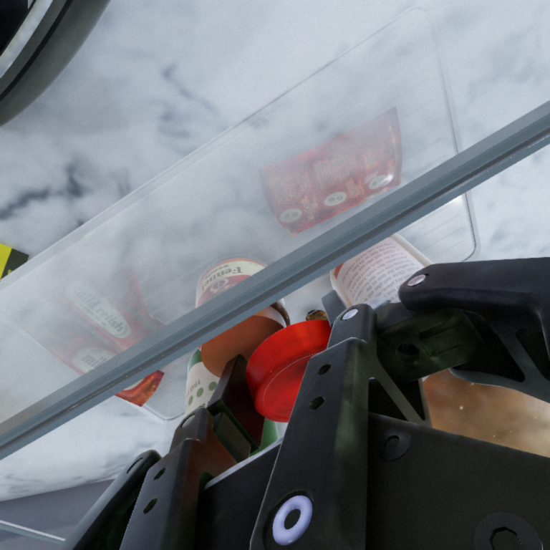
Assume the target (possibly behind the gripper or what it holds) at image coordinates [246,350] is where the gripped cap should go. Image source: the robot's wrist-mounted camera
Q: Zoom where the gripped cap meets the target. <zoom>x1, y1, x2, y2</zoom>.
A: <zoom>160, 160, 490, 490</zoom>
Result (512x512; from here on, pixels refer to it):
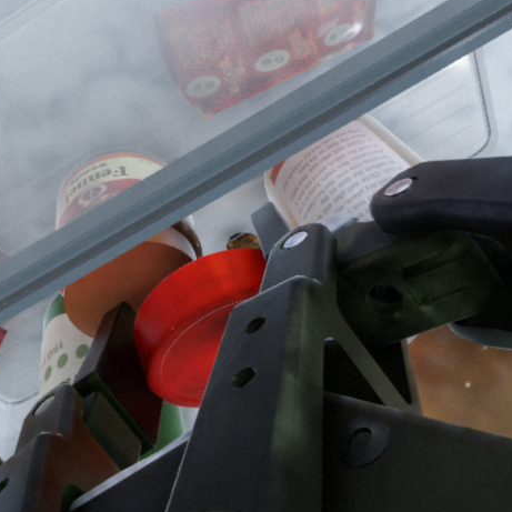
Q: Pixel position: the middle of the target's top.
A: (135, 296)
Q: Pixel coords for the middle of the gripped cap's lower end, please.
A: (217, 312)
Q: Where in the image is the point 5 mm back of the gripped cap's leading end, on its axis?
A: (224, 327)
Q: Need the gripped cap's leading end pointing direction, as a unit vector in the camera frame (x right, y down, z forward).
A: [-0.30, -0.56, 0.77]
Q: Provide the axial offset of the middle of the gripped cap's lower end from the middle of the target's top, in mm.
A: 15.0 mm
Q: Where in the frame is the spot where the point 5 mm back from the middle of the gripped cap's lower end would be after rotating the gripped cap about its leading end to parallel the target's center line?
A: (222, 327)
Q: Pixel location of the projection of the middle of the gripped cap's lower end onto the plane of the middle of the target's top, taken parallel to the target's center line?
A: (203, 272)
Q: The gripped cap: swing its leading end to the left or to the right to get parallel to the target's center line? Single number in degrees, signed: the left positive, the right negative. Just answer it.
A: -6.2
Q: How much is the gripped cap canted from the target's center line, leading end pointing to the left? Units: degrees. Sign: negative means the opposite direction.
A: 6.2
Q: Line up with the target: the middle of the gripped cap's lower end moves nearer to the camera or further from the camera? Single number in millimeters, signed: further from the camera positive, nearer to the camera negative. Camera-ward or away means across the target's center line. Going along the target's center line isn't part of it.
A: 2.2
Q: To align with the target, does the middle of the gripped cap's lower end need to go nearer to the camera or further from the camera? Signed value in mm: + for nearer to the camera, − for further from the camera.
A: -2.2
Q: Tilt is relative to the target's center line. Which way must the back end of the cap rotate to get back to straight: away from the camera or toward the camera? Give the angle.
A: Toward the camera, 4.7°
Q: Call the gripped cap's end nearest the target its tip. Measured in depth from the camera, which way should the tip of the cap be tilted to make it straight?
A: Away from the camera
